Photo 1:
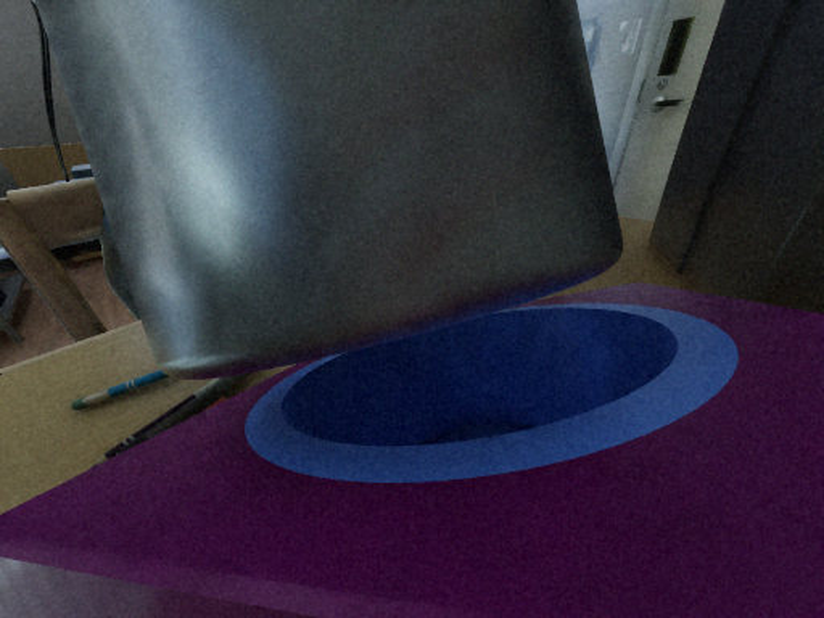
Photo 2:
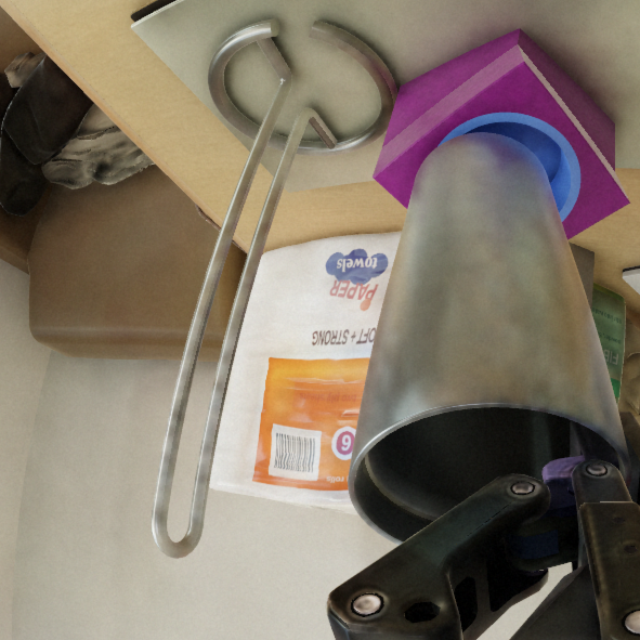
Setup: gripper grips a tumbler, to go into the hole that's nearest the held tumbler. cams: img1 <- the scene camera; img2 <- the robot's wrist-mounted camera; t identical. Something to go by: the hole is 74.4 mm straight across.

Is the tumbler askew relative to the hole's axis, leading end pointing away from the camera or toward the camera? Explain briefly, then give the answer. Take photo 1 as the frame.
Leading end at [399, 311]
50 mm back along its center line: [332, 49]
If it were straight, that would be at [338, 40]
The difference has a component of 6.8 px away from the camera
At about 4.57 px/mm, that's 6.8 / 4.57 = 1.5 mm
Its back end leans asin(1.5 / 50) = 2° that way, so its leading end points toward the camera
Answer: Toward

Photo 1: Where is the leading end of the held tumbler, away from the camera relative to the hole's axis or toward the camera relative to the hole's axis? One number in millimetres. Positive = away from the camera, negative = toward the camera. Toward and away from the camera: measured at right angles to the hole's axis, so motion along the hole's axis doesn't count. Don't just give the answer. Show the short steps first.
Photo 1: leading end at [399, 311], hole at [456, 347]
Photo 2: leading end at [481, 193], hole at [504, 183]
Let g be the gap along the axis, d the offset away from photo 1's camera, and s the offset to the right in photo 1
s ≈ -10.0 mm
In photo 1 it looks 8.8 mm out along the axis: 0.97 g + 0.25 d + 0.02 s = 8.8
In photo 2 it looks 4.3 mm out along the axis: 0.45 g - 0.66 d + 0.61 s = 4.3
Solving: g = 11.3 mm, d = -8.0 mm
Answer: -8.0

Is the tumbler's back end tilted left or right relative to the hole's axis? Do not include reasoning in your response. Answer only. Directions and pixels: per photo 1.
Left

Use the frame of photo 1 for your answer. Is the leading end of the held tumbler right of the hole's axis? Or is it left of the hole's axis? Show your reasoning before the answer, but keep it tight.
Leading end at [399, 311], hole at [456, 347]
Gap along the axis ≈ 11.4 mm
Pushed straight in, it lands at [412, 366]
Its miss has a component of 47.1 px left
Scale that way ≈ 4.72 px/mm
Offset = 47.1 / 4.72 = 10.0 mm
Answer: Left
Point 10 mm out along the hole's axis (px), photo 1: [447, 303]
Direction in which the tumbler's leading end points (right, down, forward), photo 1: [0.25, 0.97, 0.07]
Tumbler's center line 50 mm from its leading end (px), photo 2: [482, 239]
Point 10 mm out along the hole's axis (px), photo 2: [505, 191]
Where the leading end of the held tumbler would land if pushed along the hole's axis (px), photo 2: [481, 184]
